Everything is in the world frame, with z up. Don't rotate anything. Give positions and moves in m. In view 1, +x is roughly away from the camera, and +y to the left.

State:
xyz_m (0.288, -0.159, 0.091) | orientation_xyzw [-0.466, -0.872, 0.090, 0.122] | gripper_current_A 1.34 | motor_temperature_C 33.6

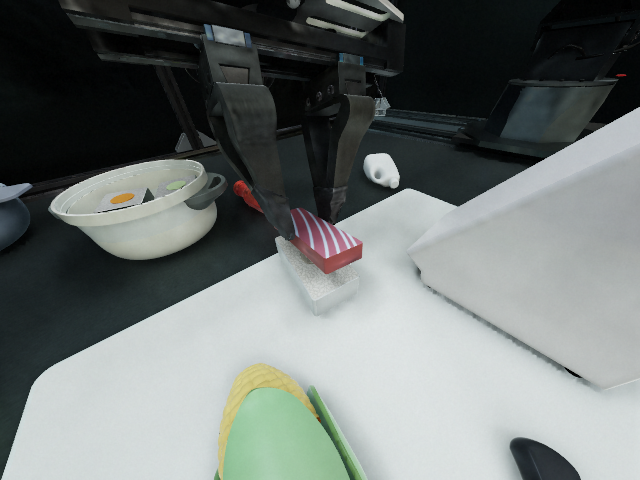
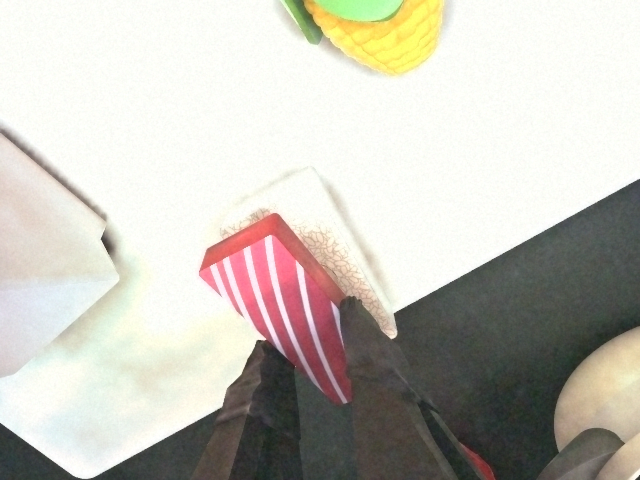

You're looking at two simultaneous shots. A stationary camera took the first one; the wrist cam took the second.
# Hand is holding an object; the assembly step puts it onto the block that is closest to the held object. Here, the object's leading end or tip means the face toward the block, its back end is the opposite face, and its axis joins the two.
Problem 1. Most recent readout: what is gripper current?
1.34 A
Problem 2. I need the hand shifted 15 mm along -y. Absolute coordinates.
(0.288, -0.174, 0.091)
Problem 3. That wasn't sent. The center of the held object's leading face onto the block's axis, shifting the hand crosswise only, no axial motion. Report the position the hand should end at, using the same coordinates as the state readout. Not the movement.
(0.288, -0.159, 0.091)
